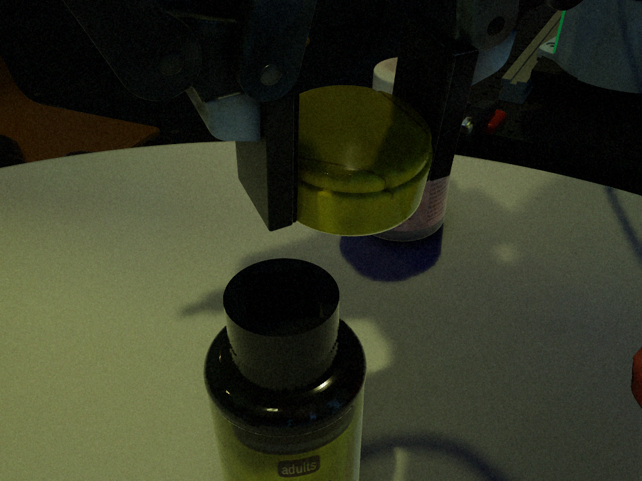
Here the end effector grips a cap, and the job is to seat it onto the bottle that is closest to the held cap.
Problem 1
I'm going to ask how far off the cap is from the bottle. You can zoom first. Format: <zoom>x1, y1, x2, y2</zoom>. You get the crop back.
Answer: <zoom>100, 20, 480, 400</zoom>
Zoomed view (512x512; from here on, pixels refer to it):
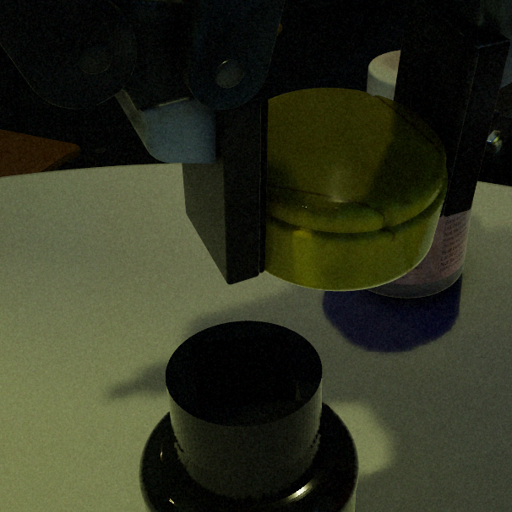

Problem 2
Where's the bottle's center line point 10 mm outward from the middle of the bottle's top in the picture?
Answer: (241, 332)

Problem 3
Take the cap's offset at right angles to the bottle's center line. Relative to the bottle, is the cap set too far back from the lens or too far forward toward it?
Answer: Too far back from the lens, 7 mm.

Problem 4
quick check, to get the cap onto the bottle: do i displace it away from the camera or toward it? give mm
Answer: toward the camera, 7 mm

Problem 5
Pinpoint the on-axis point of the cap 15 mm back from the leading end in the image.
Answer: (337, 153)

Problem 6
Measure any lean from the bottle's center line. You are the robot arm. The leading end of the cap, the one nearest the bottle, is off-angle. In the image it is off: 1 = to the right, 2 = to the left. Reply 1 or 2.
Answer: 2

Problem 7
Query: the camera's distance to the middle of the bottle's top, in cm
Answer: 17.6 cm

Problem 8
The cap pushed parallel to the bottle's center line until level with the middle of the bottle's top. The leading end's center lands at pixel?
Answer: (328, 345)

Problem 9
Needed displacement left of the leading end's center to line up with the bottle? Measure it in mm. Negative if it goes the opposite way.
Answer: +18

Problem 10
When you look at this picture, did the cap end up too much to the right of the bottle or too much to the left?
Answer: right

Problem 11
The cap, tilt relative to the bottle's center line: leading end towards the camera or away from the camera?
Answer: away

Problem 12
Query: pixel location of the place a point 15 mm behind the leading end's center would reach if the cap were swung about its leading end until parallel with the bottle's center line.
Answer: (332, 147)

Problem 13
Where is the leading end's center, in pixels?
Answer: (331, 217)

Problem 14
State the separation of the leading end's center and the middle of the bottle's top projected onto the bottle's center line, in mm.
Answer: 32 mm

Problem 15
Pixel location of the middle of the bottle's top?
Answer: (243, 369)

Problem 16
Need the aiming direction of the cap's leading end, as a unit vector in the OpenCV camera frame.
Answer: [-0.05, 0.70, 0.72]
